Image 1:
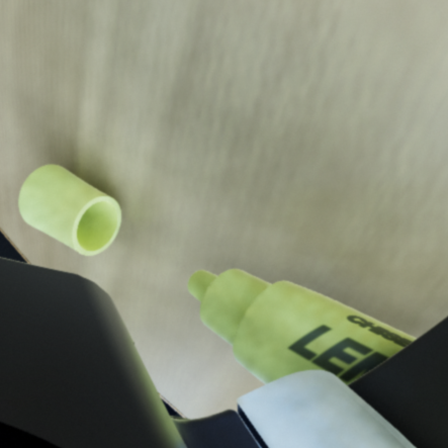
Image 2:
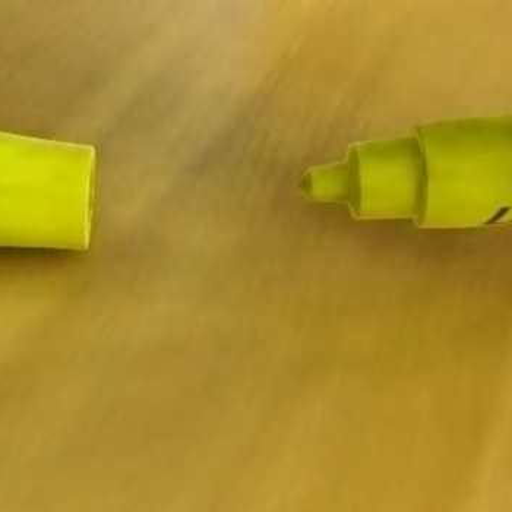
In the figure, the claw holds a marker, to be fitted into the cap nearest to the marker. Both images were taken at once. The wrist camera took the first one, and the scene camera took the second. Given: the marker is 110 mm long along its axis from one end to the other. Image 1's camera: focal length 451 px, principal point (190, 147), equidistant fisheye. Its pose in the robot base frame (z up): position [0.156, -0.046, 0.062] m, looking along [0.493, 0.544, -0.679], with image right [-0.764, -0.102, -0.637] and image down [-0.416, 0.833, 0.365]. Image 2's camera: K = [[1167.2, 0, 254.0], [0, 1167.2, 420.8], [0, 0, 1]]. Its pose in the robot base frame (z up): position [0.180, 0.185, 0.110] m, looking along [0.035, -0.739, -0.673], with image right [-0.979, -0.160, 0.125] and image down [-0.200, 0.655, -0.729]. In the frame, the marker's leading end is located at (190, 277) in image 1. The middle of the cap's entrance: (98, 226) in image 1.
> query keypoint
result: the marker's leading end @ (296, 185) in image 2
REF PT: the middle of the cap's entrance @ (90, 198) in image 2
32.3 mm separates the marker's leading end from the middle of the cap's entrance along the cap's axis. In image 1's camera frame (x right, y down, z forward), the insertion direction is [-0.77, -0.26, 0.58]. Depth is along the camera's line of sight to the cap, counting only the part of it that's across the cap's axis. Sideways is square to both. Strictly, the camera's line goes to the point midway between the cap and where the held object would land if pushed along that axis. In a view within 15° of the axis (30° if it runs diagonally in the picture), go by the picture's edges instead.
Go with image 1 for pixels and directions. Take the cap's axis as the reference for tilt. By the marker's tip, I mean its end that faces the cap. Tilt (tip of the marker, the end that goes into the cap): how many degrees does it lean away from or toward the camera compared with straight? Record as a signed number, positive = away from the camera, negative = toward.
9.2°

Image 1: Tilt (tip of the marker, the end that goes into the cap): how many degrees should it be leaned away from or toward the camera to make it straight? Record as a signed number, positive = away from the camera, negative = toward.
-9.2°

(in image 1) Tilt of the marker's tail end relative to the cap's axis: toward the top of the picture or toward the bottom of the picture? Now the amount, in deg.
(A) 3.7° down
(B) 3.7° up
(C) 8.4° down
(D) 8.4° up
A

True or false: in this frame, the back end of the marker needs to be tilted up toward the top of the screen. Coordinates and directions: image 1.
True

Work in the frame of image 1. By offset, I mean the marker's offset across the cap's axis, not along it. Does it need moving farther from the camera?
Yes.

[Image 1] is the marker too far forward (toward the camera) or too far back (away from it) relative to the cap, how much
too far forward, 5.4 mm

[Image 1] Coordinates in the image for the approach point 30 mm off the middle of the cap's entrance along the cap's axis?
(192, 278)

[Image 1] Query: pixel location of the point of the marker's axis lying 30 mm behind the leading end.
(317, 353)

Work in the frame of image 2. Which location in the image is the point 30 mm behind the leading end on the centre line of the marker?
(481, 171)

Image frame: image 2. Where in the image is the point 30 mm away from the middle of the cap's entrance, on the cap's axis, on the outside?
(280, 216)

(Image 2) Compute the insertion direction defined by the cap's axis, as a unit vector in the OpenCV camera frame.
[-0.99, -0.08, -0.10]

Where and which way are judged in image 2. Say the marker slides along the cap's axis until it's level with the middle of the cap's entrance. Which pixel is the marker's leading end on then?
(93, 165)

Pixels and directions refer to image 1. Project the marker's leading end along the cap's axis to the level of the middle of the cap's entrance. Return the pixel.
(84, 218)

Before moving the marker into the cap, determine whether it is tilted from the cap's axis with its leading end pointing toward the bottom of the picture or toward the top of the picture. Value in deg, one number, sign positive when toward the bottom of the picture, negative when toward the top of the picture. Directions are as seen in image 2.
+9.9

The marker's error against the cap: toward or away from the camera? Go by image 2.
Away
